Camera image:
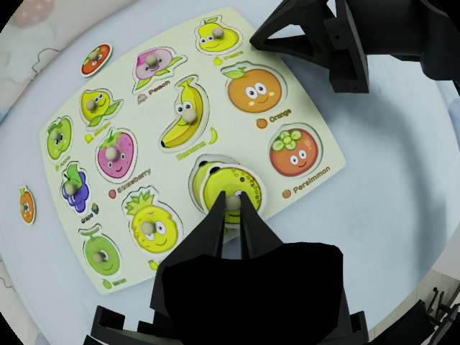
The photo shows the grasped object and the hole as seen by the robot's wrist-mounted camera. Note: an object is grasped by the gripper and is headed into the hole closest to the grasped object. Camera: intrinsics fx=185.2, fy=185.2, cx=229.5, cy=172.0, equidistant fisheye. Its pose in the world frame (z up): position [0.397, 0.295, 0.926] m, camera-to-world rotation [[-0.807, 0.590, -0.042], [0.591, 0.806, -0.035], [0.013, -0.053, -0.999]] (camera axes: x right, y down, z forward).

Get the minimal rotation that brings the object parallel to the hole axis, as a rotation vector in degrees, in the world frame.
[12, -11, 0]
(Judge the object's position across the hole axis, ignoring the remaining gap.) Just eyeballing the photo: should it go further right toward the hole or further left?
It should go further left.
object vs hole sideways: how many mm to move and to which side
11.2 mm, left
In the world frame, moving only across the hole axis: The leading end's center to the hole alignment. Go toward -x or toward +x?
+x
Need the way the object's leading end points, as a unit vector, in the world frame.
[-0.18, -0.20, -0.96]
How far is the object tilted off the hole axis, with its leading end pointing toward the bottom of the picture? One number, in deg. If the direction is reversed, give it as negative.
-16
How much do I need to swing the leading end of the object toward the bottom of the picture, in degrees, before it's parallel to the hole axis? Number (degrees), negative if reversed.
16
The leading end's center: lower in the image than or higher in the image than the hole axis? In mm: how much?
7.3 mm lower
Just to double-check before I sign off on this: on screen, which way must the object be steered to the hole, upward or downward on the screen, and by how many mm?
Upward, 7.3 mm
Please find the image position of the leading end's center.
[233, 197]
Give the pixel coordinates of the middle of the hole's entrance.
[219, 187]
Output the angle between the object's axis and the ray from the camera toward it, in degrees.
20
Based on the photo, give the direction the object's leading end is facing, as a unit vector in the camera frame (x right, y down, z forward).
[0.02, -0.22, 0.98]
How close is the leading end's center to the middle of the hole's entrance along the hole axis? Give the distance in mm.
Hard to tell from nearly end-on: roughly 0 to 16 mm. A look from the side would settle it.
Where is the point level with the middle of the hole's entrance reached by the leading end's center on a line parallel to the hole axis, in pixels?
[233, 196]
